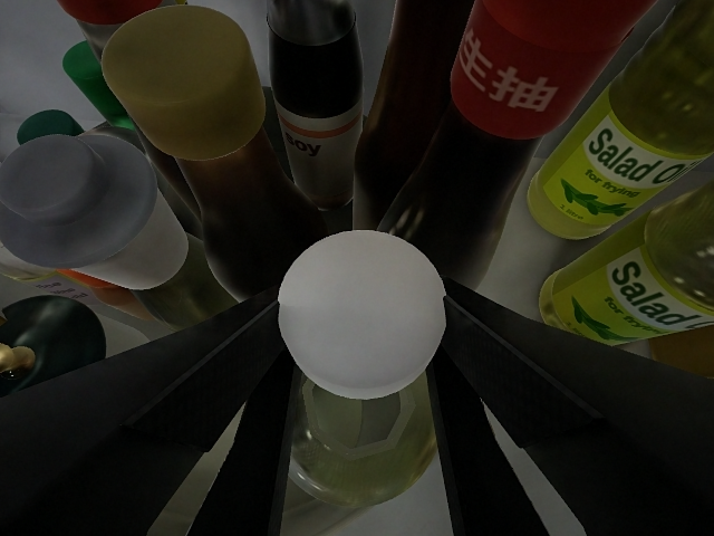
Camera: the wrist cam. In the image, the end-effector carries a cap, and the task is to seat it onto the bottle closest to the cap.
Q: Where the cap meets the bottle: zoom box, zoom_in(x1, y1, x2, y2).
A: zoom_in(150, 140, 530, 520)
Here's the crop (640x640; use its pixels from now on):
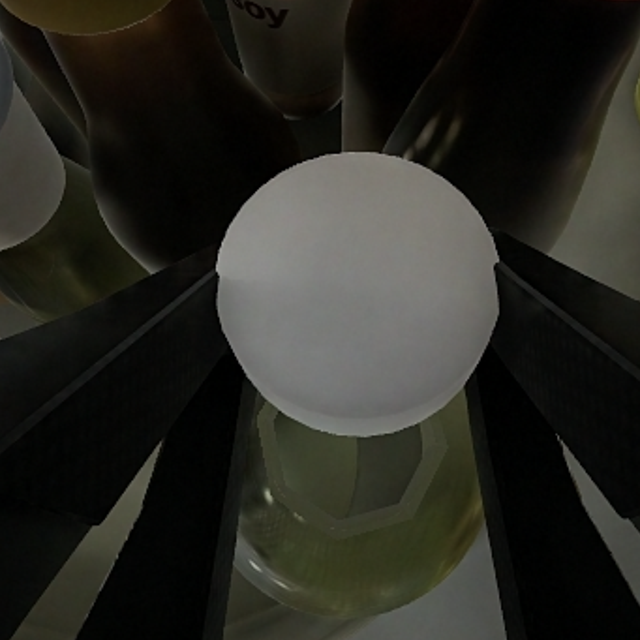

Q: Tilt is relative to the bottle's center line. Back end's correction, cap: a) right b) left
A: a

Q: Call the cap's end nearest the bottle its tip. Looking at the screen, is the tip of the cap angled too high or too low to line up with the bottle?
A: Too low

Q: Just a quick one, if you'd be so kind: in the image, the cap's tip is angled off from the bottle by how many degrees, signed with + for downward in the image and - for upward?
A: +10°

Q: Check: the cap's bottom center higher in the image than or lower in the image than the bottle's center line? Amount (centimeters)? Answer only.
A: 1.43 cm higher

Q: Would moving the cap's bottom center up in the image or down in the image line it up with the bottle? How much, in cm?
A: 1.43 cm down

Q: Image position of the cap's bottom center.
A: [358, 306]

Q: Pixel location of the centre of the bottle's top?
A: [351, 432]

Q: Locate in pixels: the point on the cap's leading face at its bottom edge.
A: [358, 439]

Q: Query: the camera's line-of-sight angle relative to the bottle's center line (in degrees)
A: 2

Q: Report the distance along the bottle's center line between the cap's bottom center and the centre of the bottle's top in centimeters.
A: Hard to tell when looking along the axis: roughly 0.60 to 1.70 cm. A side view would help.

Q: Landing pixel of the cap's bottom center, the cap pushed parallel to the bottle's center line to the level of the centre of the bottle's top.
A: [355, 326]
